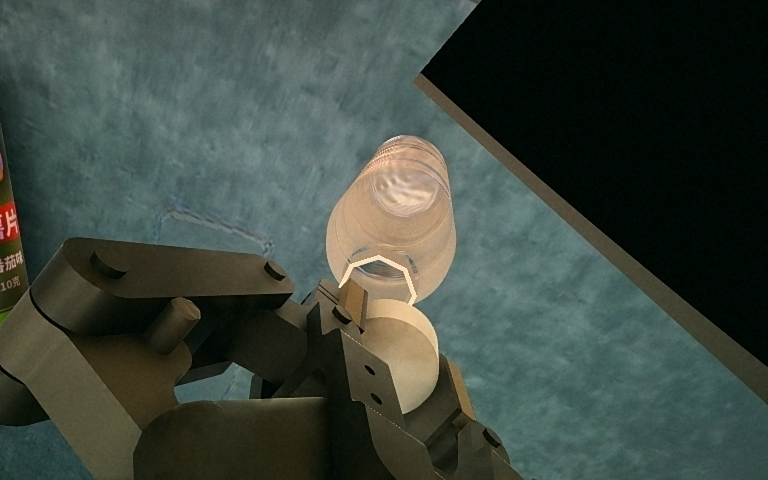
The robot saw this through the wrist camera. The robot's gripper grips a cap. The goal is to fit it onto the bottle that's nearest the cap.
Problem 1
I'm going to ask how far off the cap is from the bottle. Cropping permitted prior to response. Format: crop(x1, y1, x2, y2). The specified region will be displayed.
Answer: crop(270, 200, 510, 440)
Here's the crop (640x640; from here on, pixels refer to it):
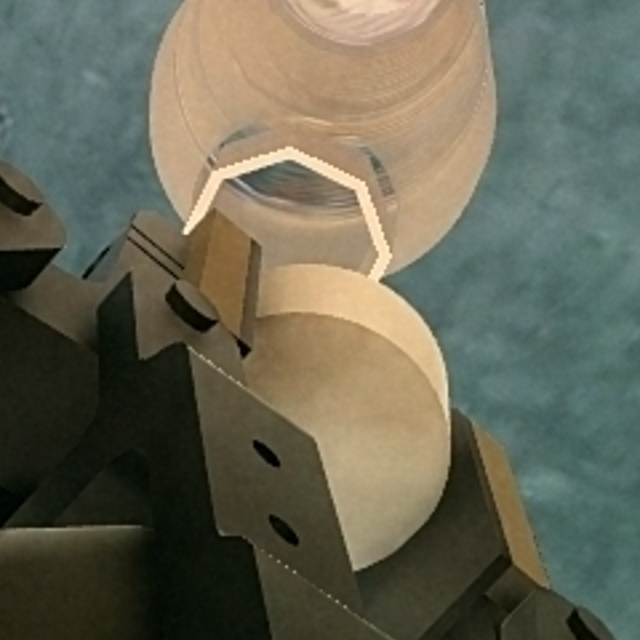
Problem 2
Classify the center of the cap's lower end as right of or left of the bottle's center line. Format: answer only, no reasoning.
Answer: right
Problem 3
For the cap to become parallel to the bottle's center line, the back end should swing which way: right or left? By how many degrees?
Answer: left, 1 degree
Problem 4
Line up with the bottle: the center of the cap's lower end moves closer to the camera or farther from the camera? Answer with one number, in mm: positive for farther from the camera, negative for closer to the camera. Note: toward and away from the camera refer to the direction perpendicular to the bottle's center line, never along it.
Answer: -10.5
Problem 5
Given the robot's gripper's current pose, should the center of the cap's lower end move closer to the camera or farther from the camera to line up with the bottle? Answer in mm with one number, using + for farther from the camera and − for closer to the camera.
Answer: -10.5
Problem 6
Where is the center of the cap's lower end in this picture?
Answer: x=310, y=391
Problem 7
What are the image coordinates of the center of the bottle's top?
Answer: x=284, y=248
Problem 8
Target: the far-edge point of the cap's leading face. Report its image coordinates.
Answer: x=285, y=510
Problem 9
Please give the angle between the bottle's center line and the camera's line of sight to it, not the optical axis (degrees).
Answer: 21 degrees
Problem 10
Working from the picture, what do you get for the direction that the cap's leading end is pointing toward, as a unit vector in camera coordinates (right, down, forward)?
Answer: [0.07, -0.28, 0.96]
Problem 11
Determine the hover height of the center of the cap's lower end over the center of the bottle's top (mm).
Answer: 14.1 mm
